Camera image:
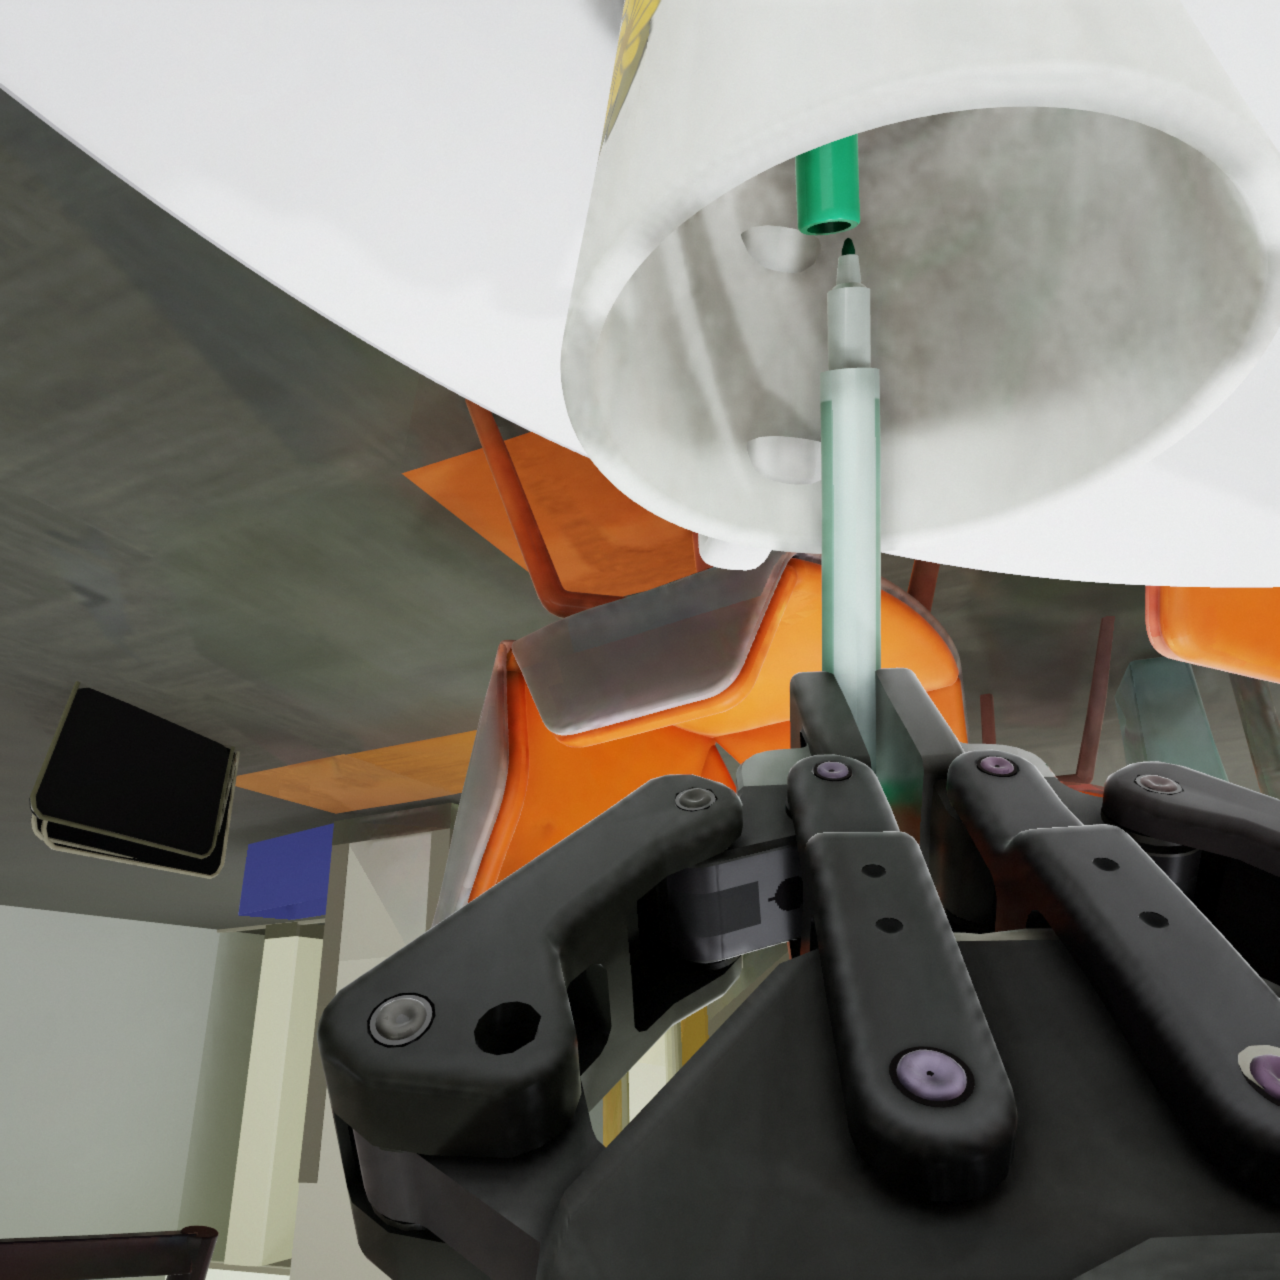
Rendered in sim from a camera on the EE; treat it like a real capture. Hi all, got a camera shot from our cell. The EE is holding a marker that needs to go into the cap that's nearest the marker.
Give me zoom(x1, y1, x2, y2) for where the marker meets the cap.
zoom(700, 170, 940, 410)
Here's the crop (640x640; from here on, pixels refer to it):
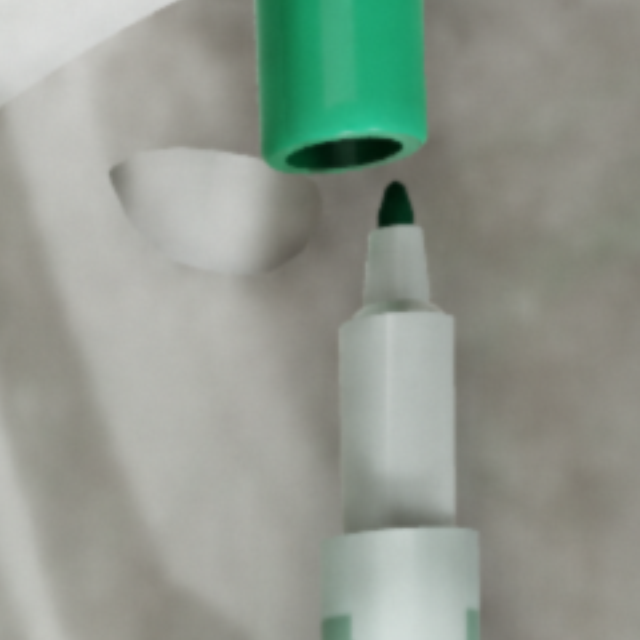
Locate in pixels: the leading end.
(395, 180)
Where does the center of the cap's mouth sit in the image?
(343, 153)
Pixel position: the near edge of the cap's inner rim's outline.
(342, 138)
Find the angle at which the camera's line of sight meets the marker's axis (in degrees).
76°
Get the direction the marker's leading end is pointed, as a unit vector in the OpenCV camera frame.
[-0.04, -0.99, -0.15]
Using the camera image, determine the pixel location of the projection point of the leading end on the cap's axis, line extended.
(345, 188)
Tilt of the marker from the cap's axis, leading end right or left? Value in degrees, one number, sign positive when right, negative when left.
1
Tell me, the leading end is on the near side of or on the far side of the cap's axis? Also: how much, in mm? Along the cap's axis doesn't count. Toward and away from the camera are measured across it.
0 mm
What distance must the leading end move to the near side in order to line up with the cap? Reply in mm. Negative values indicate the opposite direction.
0
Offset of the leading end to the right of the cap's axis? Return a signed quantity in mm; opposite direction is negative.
3
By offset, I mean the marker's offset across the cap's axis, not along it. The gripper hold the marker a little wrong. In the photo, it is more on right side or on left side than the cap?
Right side
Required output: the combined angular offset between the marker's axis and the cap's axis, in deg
2°
